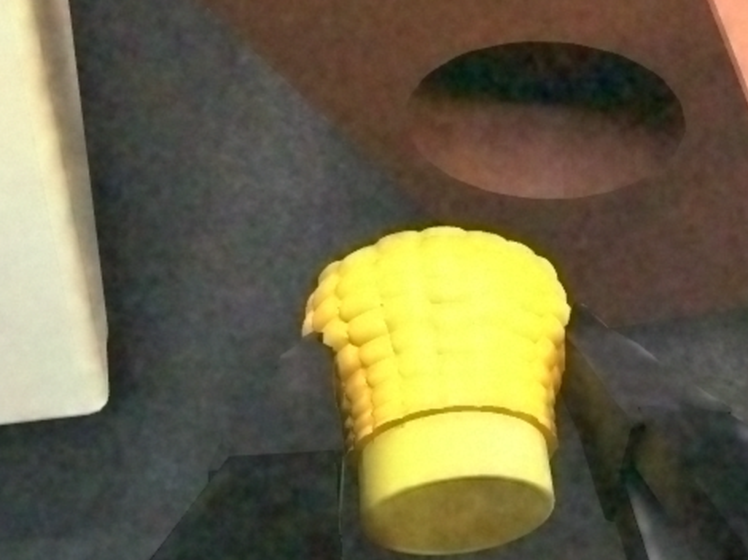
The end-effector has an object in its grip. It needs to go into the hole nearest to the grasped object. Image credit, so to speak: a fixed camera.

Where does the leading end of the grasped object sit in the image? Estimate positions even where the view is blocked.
(439, 304)
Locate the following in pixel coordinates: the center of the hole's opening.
(547, 129)
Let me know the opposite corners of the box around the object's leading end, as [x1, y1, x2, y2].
[307, 225, 562, 370]
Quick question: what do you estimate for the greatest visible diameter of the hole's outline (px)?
280 px
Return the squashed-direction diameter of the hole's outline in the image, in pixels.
156 px
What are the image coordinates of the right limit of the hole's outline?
(683, 137)
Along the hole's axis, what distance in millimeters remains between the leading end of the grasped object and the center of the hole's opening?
21.0 mm
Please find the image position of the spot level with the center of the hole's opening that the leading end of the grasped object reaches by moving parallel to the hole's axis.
(442, 185)
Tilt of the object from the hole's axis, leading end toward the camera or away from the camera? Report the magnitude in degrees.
Away, 12°
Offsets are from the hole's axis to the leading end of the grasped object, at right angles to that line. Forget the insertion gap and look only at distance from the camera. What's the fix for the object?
Move it toward the camera.
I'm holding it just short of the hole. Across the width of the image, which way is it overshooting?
To the left.
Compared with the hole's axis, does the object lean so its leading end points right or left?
Left
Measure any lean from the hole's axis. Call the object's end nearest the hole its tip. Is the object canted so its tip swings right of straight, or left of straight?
Left
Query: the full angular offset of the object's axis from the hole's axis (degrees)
14°
